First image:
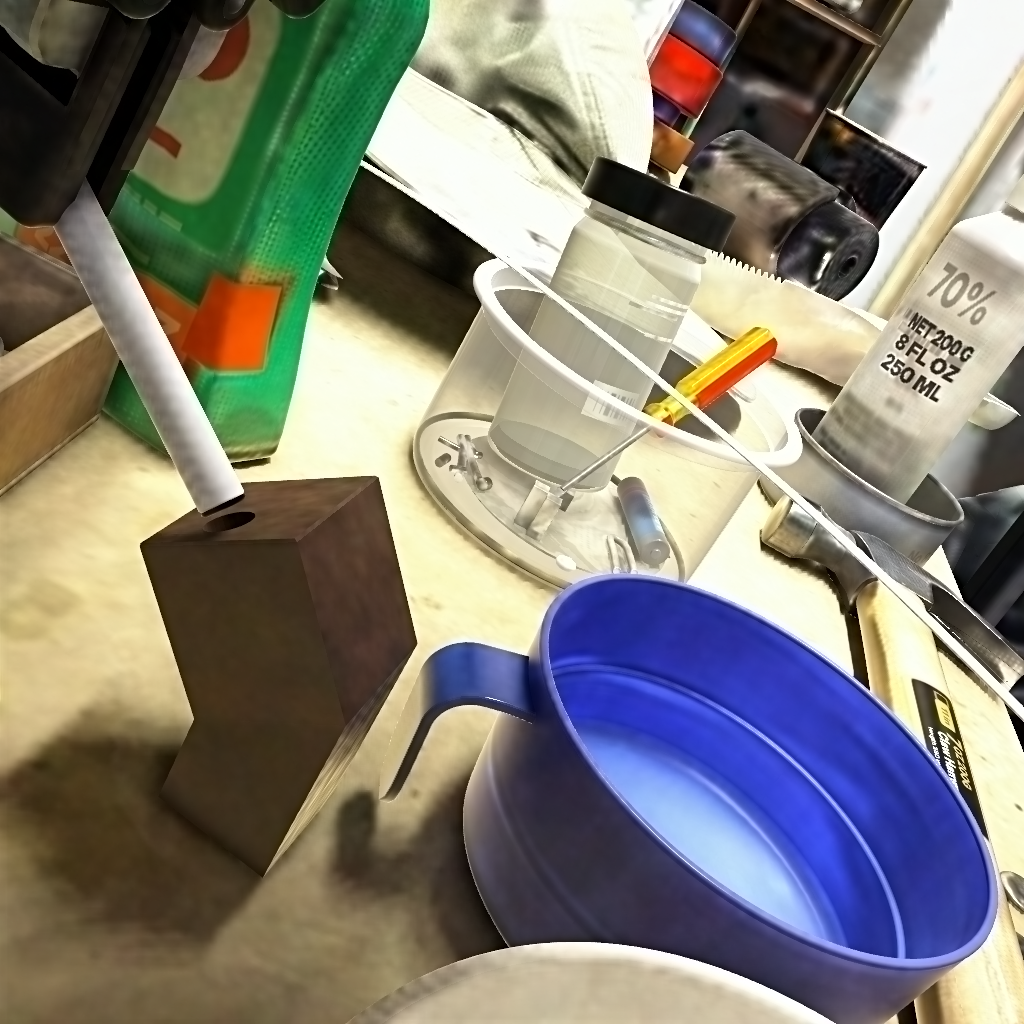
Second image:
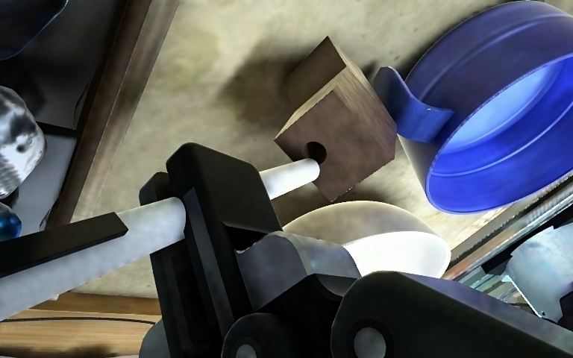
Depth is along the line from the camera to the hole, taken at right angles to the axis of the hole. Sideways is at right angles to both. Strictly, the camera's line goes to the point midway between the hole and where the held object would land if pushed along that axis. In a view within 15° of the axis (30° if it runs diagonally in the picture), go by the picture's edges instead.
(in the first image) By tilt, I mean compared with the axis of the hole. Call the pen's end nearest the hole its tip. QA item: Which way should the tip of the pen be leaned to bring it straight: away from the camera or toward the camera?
The tip should be leaned 16° away from the camera.
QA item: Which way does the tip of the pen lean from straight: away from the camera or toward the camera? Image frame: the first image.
The tip leans 16° toward the camera.
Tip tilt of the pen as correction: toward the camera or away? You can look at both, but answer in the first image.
As correction, the tip should be tilted 16° away from the camera.
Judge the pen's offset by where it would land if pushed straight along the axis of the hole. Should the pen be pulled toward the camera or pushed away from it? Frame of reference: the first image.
pushed
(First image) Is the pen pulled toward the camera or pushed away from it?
pulled
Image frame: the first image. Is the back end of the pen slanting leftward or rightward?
It slants leftward.
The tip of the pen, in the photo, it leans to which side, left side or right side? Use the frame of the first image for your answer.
right
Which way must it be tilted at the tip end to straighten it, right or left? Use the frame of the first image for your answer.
left
